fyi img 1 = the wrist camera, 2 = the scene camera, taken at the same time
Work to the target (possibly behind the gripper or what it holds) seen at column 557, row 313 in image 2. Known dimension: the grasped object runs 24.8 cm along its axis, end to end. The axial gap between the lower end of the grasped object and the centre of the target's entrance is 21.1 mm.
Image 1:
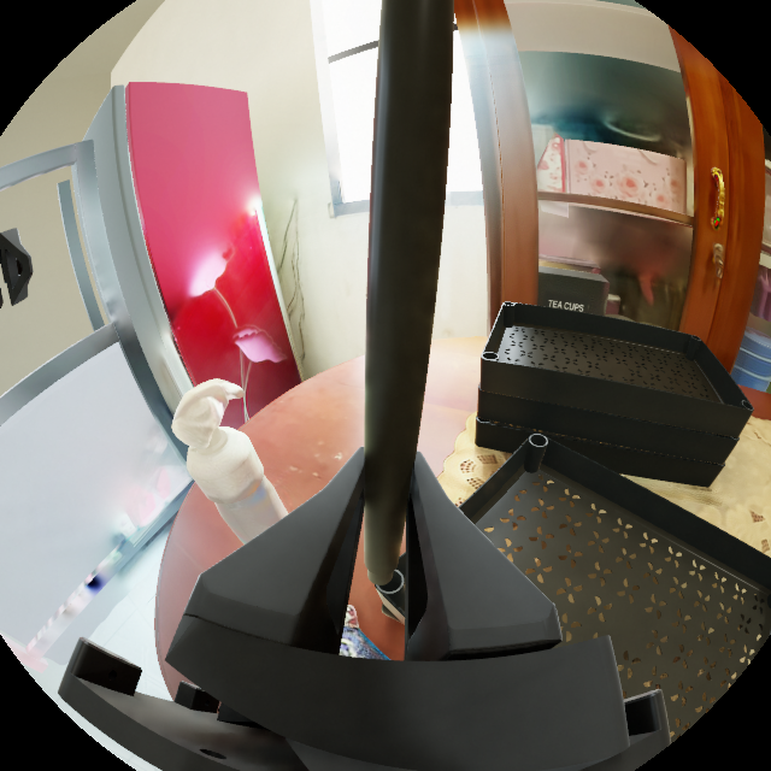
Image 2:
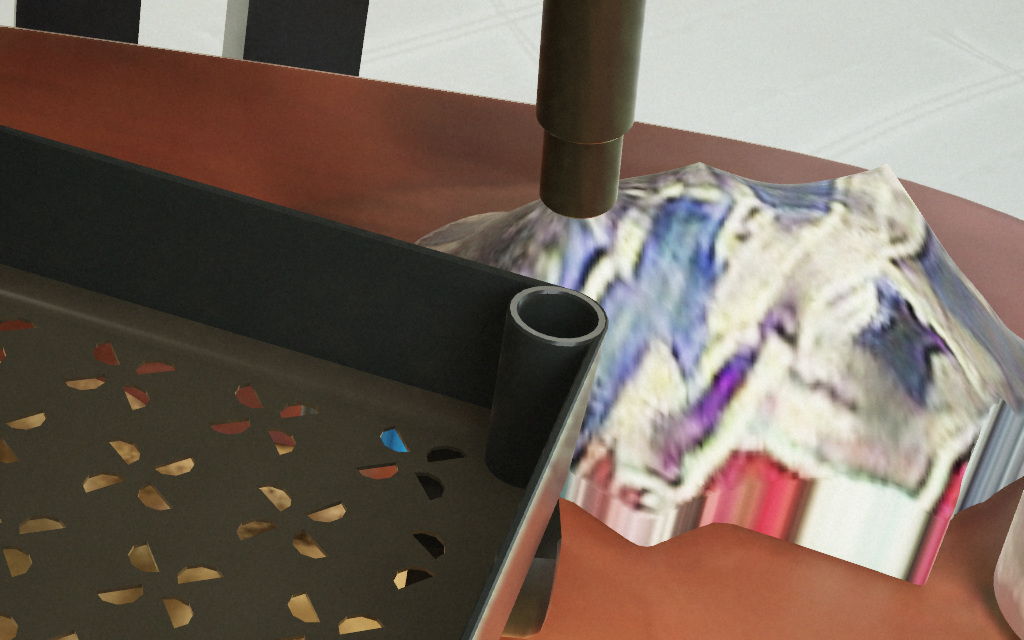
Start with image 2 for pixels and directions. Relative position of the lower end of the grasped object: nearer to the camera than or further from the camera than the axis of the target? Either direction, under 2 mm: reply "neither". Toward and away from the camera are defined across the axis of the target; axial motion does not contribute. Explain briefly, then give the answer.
Image 2: bottom at (578, 196), target at (557, 313)
Image 1: bottom at (380, 574), target at (389, 580)
Let g be the gap along the axis, d the offset away from image 2's camera, and s the offset to the right in image 2
s ≈ -0.7 mm
In image 2 it looks 20.7 mm out along the axis: 0.83 g + 0.56 d = 20.7
In image 1 it looks -4.1 mm across the axis (right is positive): -0.81 d - 0.59 s = -4.1
Solving: g = 21.2 mm, d = 5.6 mm
=> further
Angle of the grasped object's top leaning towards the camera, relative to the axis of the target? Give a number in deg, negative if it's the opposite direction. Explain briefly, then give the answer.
If it were straight, the grasped object would be seen about 59° from end-on
It's seen about 53° from end-on
Its top leans 59 - 53 = 6° nearer to the camera, so its bottom points further from the camera
=> +6
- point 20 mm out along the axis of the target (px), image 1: (386, 567)
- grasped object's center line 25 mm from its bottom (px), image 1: (381, 554)
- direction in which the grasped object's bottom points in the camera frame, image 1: [-0.05, 0.85, 0.52]
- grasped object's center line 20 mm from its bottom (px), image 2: (586, 102)
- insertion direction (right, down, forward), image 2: [-0.16, 0.81, 0.56]
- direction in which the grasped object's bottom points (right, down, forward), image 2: [-0.05, 0.76, 0.65]
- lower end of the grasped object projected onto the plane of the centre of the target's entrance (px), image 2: (557, 295)
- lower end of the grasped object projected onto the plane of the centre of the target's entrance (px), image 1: (384, 587)
